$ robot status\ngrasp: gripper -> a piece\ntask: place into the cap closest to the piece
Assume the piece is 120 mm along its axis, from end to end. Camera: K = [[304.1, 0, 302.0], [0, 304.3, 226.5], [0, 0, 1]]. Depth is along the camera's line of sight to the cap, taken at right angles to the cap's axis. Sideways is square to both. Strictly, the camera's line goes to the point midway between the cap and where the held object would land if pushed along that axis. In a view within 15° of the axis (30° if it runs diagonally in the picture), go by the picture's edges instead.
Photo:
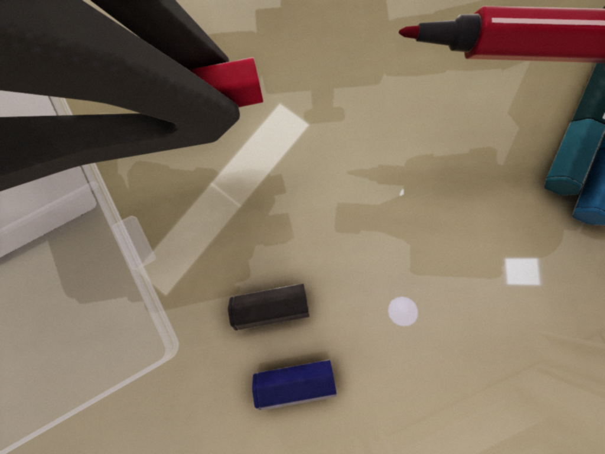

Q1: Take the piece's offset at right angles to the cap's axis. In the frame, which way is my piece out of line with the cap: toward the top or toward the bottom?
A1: top

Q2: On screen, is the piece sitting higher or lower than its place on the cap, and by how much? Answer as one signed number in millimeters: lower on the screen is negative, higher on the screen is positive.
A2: +4.4 mm

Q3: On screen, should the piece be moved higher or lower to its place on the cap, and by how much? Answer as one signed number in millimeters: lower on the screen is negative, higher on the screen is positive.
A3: -4.4 mm

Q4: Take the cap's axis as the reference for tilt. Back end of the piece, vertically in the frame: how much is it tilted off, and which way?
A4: 11°, down

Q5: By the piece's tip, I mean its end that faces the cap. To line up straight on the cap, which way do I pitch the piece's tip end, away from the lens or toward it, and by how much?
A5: Toward the lens, 12°

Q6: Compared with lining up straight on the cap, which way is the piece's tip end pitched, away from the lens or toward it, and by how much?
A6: Away from the lens, 12°

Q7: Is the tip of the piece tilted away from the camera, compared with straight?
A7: Yes
